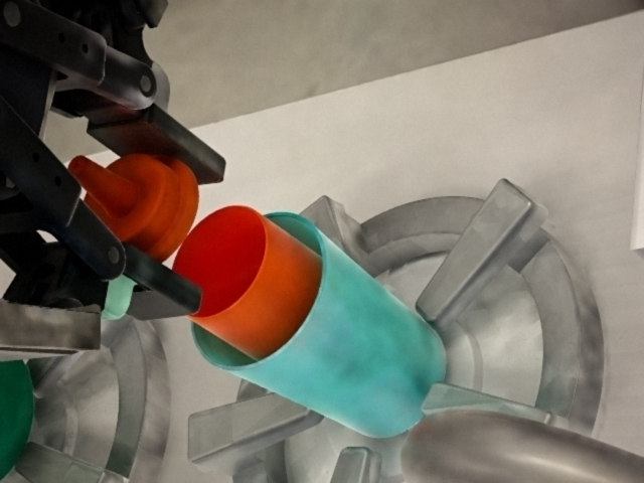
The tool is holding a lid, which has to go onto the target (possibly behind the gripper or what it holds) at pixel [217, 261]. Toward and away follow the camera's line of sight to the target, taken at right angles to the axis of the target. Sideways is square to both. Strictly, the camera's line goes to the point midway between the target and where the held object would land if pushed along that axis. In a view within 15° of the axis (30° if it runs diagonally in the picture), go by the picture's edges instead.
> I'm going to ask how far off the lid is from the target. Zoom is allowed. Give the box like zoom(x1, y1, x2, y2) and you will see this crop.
zoom(10, 70, 320, 380)
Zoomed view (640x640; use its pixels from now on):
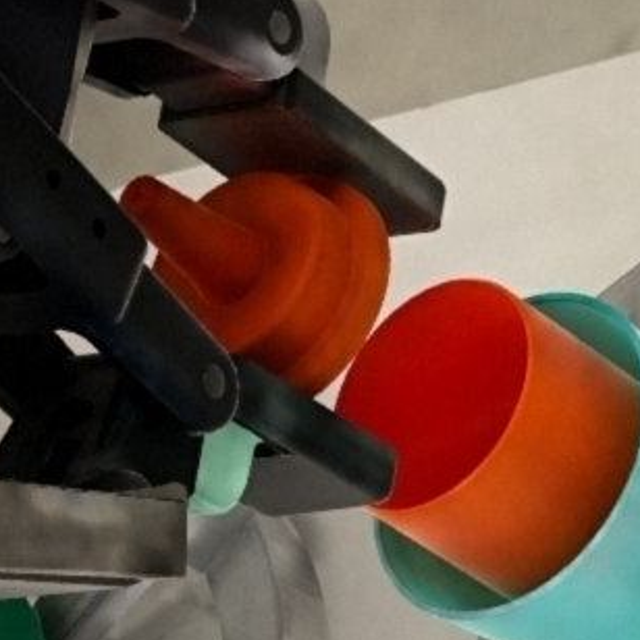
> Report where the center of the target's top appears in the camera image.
(427, 393)
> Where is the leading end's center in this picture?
(279, 303)
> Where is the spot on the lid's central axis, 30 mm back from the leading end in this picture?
(137, 195)
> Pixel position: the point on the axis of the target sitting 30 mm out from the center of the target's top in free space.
(279, 299)
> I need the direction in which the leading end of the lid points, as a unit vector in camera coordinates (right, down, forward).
[0.53, 0.44, 0.72]
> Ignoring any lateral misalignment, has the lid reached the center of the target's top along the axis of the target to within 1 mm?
no
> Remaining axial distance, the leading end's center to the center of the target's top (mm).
27.2 mm
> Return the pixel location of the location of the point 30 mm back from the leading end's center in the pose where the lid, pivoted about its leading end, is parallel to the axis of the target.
(121, 202)
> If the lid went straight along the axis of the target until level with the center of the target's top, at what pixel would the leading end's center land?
(413, 388)
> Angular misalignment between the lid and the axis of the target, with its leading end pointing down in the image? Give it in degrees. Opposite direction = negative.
+4
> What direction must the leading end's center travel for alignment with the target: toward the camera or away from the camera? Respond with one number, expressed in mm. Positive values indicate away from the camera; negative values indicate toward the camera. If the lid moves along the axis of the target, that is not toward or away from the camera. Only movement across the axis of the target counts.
-3.1
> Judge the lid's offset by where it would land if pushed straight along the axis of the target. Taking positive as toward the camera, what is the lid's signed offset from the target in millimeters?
-3.1 mm
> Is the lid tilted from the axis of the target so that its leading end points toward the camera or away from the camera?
away
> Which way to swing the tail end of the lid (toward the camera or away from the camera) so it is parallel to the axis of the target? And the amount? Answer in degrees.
away, 3°
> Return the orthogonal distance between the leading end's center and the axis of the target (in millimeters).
3.1 mm
